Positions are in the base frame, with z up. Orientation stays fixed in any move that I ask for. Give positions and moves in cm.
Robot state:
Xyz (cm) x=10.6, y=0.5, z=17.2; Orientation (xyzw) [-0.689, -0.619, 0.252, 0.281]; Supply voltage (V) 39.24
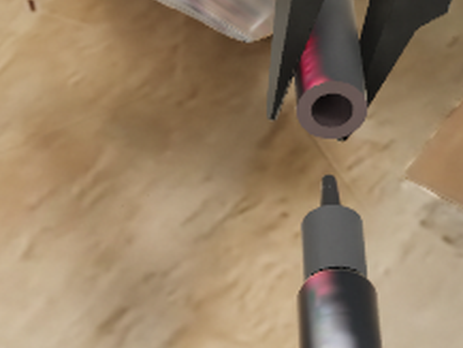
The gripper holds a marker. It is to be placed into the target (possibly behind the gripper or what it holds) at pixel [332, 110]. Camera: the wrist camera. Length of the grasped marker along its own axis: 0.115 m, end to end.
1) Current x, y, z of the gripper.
x=10.6, y=0.5, z=17.2
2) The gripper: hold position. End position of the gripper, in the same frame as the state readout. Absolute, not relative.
x=10.6, y=0.5, z=17.2
